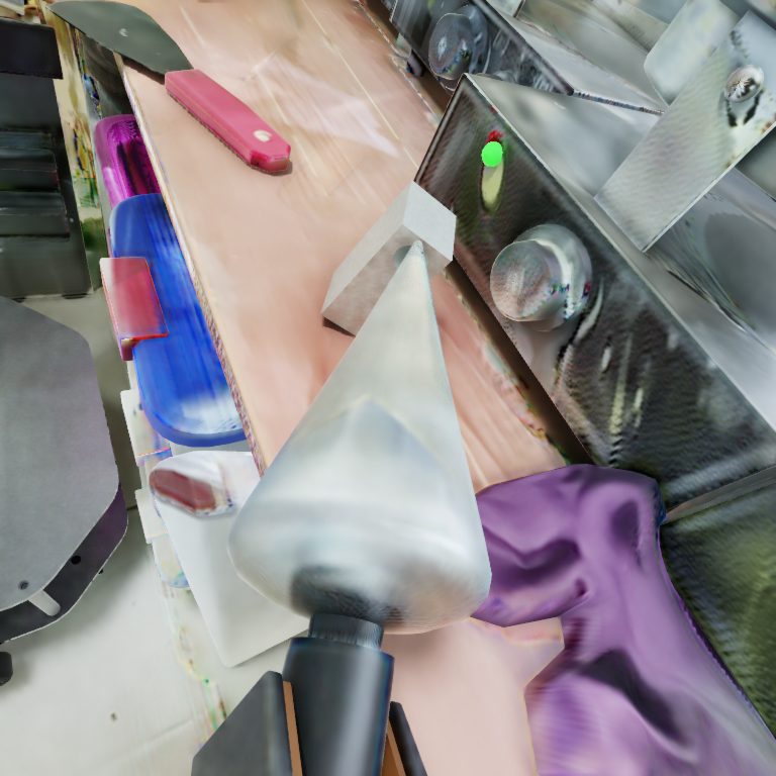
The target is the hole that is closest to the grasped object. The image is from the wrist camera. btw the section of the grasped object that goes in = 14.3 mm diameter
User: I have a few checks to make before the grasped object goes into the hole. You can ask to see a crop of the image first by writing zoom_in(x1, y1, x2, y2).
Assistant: zoom_in(330, 150, 490, 310)
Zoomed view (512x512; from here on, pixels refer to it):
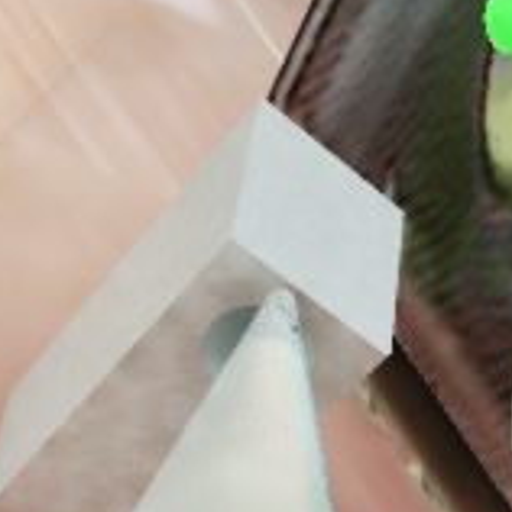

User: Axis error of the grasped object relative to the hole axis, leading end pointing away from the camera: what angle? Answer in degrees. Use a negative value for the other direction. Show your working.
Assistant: Leading end at (282,293)
30 mm back along its center line: (256,434)
If it were straight, that would be at (258,433)
The difference has a component of 1.1 px farther from the camera
At about 6.28 px/mm, that's 1.1 / 6.28 = 0.2 mm
Its back end leans asin(0.2 / 30) = 0° that way
=> 0

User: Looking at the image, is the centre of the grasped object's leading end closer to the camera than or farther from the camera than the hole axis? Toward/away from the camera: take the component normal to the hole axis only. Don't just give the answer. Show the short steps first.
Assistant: Leading end at (282,293), hole at (257,354)
Gap along the axis ≈ 0.5 mm
Pushed straight in, it lands at (282,291)
Its miss has a component of 65.8 px closer to the camera
Scale that way ≈ 6.01 px/mm
Offset = 65.8 / 6.01 = 10.9 mm
=> Closer

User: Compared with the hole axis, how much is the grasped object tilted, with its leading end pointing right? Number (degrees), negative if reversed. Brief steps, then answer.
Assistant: Leading end at (282,293)
30 mm back along its center line: (256,434)
If it were straight, that would be at (258,433)
The difference has a component of 2.3 px left
At about 8.0 px/mm, that's 2.3 / 8.0 = 0.3 mm
Its back end leans asin(0.3 / 30) = 1° that way, so its leading end points right
=> 1

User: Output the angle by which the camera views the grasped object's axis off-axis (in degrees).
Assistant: 35

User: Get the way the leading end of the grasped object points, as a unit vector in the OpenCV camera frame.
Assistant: [0.15, -0.78, 0.60]
